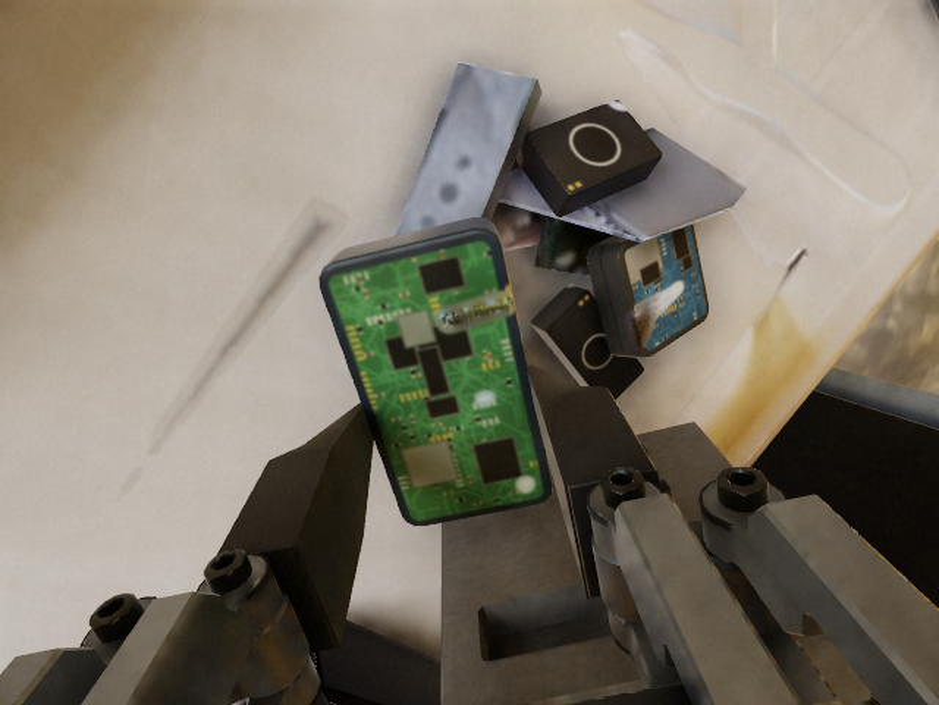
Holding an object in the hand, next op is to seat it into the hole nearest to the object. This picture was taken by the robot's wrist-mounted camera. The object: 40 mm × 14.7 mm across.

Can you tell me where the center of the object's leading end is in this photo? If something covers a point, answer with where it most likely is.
(479, 499)
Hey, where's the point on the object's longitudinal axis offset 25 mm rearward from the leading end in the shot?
(457, 420)
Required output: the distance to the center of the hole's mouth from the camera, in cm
14.8 cm
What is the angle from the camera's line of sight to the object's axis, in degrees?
52.2
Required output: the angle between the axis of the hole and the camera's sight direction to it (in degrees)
40.2
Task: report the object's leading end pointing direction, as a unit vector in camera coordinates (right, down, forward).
[0.23, 0.89, 0.39]
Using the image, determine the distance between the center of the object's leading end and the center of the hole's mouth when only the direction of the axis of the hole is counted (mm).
21.1
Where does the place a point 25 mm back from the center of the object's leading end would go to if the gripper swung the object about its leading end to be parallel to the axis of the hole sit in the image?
(457, 420)
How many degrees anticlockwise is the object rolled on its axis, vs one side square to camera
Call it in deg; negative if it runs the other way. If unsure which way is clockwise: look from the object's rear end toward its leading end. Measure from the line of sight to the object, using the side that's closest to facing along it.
-8.9
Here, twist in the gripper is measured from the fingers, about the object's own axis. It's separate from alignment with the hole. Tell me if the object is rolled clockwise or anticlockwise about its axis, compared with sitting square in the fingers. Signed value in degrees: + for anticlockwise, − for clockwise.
-1.7
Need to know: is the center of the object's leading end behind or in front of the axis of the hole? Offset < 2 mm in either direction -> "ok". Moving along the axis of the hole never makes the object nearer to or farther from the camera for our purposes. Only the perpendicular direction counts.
Behind
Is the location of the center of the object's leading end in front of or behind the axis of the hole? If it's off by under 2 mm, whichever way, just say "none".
Behind
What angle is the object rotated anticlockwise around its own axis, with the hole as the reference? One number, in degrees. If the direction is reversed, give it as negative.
-2.5
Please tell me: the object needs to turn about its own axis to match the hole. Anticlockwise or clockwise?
Anticlockwise
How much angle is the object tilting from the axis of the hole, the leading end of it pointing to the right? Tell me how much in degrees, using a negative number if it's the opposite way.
-0.3
